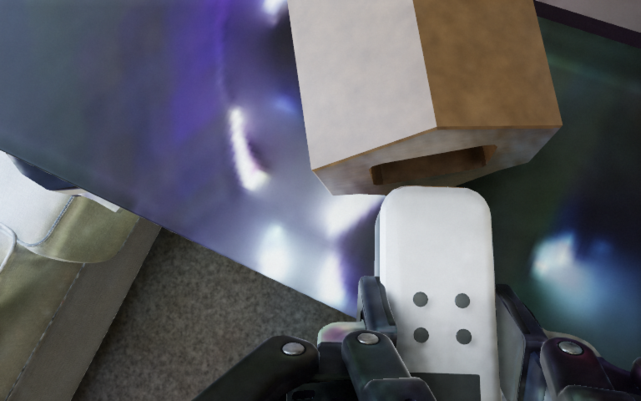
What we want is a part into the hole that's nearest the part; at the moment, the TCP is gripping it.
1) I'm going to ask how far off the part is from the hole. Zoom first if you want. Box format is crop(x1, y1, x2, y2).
crop(260, 31, 630, 401)
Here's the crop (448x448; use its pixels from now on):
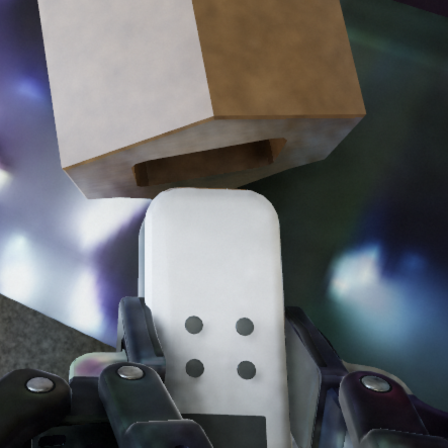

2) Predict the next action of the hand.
Tilt the part's back end 8.3° to the right and 8.0° further from the camera, pivoting on its leading end. Roll it 9.4° anticlockwise, as seen from its back end. Move the part 2.2 mm to the right and 10.2 mm nearer to the camera. Then push it straight in.
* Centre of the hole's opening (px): [206, 164]
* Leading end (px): [204, 199]
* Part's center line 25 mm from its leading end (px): [206, 290]
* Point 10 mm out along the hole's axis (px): [213, 201]
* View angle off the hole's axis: 77.5°
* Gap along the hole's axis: 7.2 mm
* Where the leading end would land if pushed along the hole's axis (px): [199, 173]
